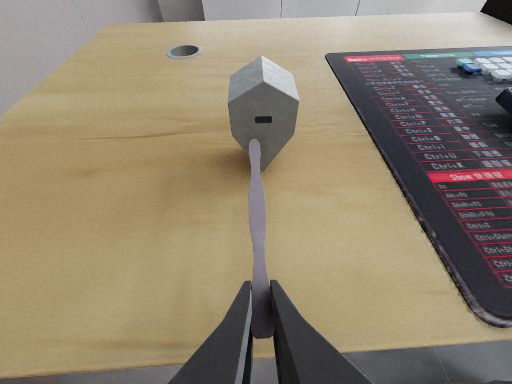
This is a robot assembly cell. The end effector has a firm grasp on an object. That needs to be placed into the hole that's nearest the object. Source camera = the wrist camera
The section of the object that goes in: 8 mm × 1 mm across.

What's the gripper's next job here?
Move the object 7.7 mm to the right and 4.0 mm nearer to the camera. Then guide it straight in.
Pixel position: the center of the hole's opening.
[263, 119]
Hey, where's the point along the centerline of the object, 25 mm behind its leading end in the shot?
[255, 164]
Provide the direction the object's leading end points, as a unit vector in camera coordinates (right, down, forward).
[-0.04, -0.80, 0.60]
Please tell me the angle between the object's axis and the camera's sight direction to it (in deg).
39
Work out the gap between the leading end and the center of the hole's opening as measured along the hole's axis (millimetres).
16.6
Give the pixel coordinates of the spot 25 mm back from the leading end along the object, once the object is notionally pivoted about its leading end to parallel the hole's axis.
[254, 163]
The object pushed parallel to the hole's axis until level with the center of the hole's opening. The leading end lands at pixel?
[253, 124]
